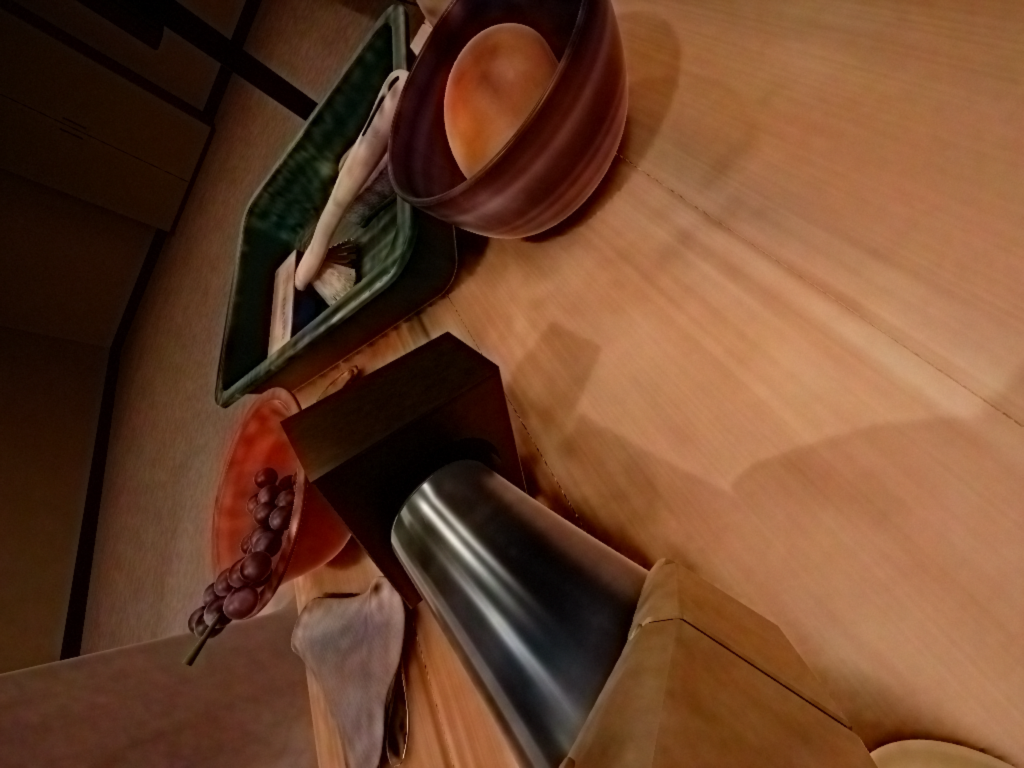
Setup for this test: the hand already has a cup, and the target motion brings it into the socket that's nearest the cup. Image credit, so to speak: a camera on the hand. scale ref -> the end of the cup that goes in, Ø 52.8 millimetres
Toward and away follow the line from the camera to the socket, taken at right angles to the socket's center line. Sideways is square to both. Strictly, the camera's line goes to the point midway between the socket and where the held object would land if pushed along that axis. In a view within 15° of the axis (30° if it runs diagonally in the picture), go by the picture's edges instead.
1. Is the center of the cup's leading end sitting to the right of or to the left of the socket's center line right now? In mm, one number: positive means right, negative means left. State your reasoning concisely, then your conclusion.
Leading end at (440, 505), socket at (452, 490)
Gap along the axis ≈ 7.1 mm
Pushed straight in, it lands at (431, 495)
Its miss has a component of 18.7 px left
Scale that way ≈ 2.42 px/mm
Offset = 18.7 / 2.42 = 7.7 mm
So: -7.7
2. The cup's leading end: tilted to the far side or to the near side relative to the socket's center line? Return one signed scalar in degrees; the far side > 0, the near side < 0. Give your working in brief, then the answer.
If it were straight, the cup would be seen about 53° from end-on
It's seen about 60° from end-on
Its back end leans 60 - 53 = 7° to the far side, so its leading end points to the near side
So: -7
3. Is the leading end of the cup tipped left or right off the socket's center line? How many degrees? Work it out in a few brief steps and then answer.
Leading end at (440, 505)
50 mm back along its center line: (527, 597)
If it were straight, that would be at (516, 600)
The difference has a component of 10.5 px right
At about 3.12 px/mm, that's 10.5 / 3.12 = 3.4 mm
Its back end leans asin(3.4 / 50) = 4° that way, so its leading end points left
So: 4° left
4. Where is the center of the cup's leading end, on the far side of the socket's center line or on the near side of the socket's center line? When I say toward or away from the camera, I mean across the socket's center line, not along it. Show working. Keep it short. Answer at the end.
Leading end at (440, 505), socket at (452, 490)
Gap along the axis ≈ 7.1 mm
Pushed straight in, it lands at (431, 495)
Its miss has a component of 9.9 px to the near side
Scale that way ≈ 1.42 px/mm
Offset = 9.9 / 1.42 = 7.0 mm
So: near side
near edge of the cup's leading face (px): (419, 481)
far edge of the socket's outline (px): (473, 516)
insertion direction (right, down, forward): [-0.62, -0.44, 0.65]
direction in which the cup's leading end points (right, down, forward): [-0.69, -0.47, 0.55]
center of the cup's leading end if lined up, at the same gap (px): (460, 500)
